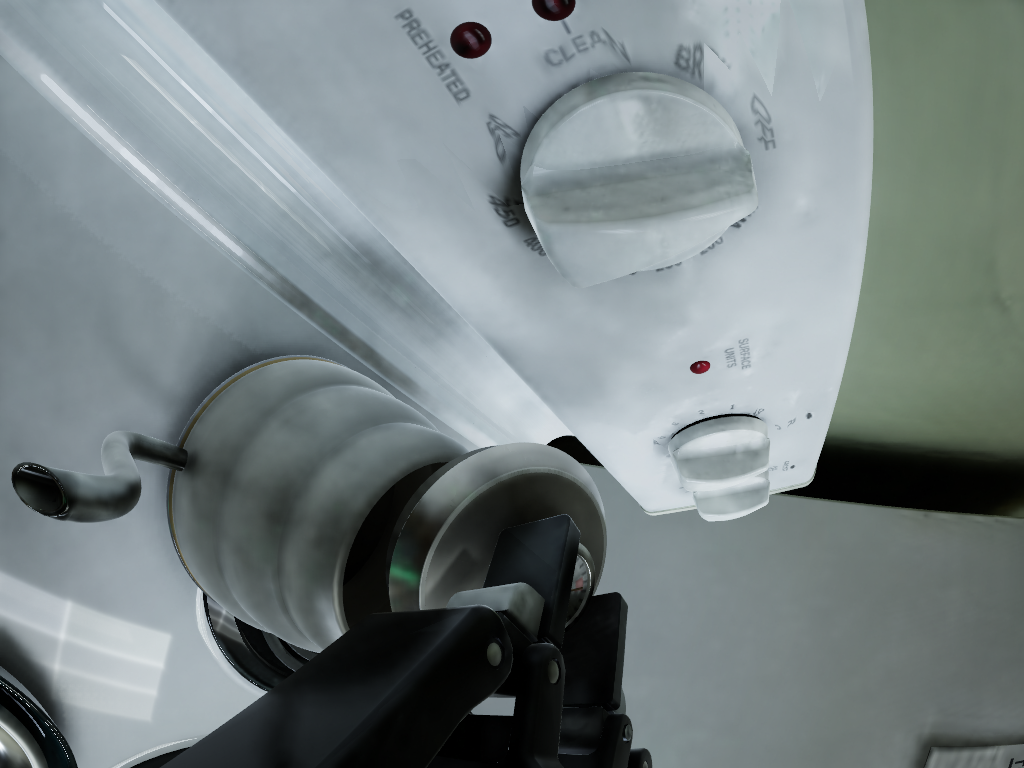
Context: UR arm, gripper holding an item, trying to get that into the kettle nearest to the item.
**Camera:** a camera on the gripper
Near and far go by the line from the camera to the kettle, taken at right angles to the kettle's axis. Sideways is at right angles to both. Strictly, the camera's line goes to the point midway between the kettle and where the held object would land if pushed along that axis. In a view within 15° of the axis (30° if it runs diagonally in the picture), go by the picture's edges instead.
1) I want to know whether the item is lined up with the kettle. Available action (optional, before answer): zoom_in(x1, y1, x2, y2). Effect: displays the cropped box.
zoom_in(280, 210, 780, 710)
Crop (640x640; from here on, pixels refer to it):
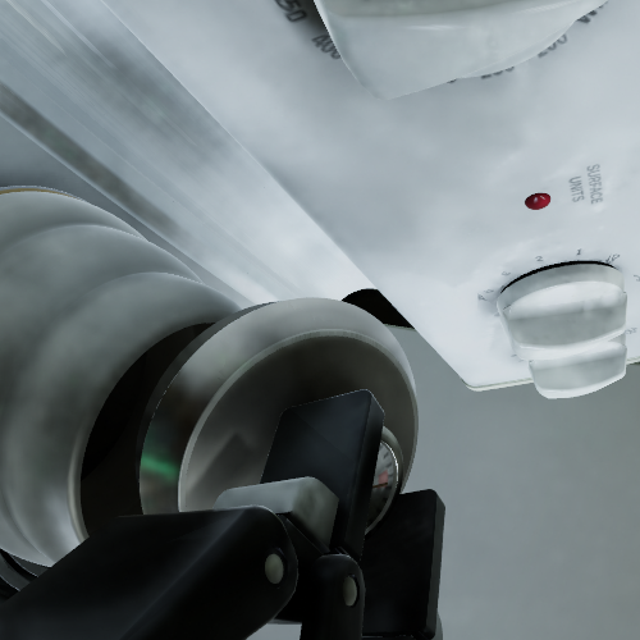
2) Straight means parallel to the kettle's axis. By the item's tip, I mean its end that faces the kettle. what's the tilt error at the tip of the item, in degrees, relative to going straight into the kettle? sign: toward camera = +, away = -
-20°
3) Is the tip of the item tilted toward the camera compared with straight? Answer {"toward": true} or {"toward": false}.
{"toward": false}
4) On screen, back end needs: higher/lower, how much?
Higher, 10°
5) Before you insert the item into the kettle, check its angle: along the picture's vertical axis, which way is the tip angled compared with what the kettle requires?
Up
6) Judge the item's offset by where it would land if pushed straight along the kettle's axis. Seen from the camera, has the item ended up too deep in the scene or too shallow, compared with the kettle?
Too deep
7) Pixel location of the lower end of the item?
(275, 443)
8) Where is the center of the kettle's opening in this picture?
(193, 456)
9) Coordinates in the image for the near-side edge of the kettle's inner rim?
(94, 416)
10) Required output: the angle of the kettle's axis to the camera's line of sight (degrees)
51 degrees
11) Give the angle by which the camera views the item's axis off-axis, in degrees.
39 degrees
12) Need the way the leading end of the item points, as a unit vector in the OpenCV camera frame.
[-0.55, -0.05, 0.84]
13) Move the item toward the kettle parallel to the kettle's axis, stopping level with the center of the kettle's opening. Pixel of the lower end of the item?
(212, 420)
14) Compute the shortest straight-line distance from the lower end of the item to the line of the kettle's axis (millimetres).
12.1 mm
